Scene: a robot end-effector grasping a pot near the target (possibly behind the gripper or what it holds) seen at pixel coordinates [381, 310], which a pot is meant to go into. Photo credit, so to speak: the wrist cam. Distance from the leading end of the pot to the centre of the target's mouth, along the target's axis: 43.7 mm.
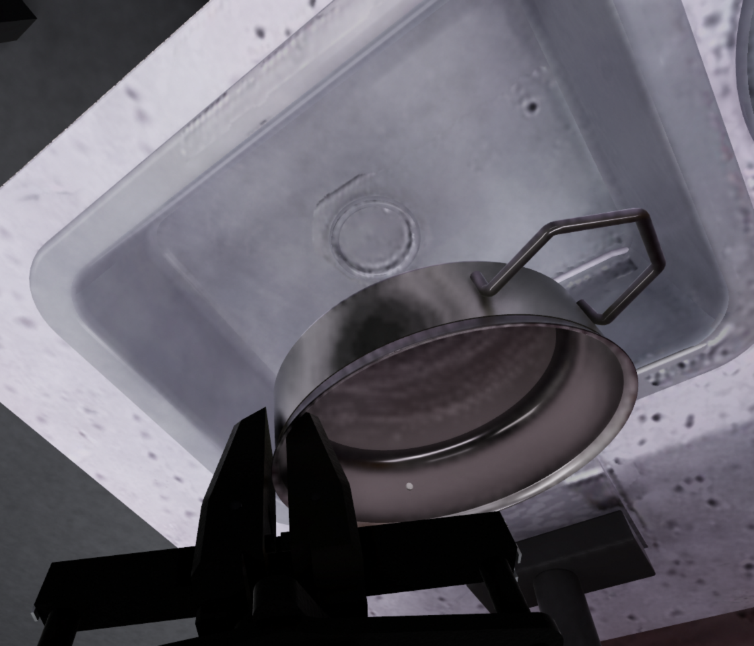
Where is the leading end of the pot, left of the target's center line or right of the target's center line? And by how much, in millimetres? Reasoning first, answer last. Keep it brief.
Leading end at [424, 375], target at [381, 310]
Gap along the axis ≈ 43.7 mm
Pushed straight in, it lands at [416, 304]
Its miss has a component of 35.6 px right
Scale that way ≈ 2.64 px/mm
Offset = 35.6 / 2.64 = 13.5 mm
Answer: right, 13.5 mm

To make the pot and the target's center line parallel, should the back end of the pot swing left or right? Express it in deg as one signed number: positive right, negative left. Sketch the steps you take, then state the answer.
Leading end at [424, 375]
20 mm back along its center line: [444, 429]
If it were straight, that would be at [429, 419]
The difference has a component of 15.0 px right
At about 3.59 px/mm, that's 15.0 / 3.59 = 4.2 mm
Its back end leans asin(4.2 / 20) = 12° that way, so its leading end points left
Answer: -12

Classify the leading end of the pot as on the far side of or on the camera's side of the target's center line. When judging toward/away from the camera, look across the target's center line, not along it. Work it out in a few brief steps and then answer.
Leading end at [424, 375], target at [381, 310]
Gap along the axis ≈ 43.7 mm
Pushed straight in, it lands at [416, 304]
Its miss has a component of 3.2 px towards the camera
Scale that way ≈ 2.24 px/mm
Offset = 3.2 / 2.24 = 1.4 mm
Answer: camera's side

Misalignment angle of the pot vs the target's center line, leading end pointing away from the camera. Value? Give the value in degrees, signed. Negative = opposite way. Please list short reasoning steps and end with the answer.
Leading end at [424, 375]
20 mm back along its center line: [444, 429]
If it were straight, that would be at [429, 419]
The difference has a component of 12.9 px away from the camera
At about 2.63 px/mm, that's 12.9 / 2.63 = 4.9 mm
Its back end leans asin(4.9 / 20) = 14° that way, so its leading end points towards the camera
Answer: -14

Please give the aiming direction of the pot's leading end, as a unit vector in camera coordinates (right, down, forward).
[-0.15, -0.70, 0.70]

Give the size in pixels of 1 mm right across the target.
2.6

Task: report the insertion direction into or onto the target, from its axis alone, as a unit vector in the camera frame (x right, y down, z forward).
[0.09, -0.53, 0.84]

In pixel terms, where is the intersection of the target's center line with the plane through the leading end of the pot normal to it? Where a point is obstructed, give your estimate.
[381, 380]

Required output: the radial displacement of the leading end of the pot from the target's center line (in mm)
13.6 mm
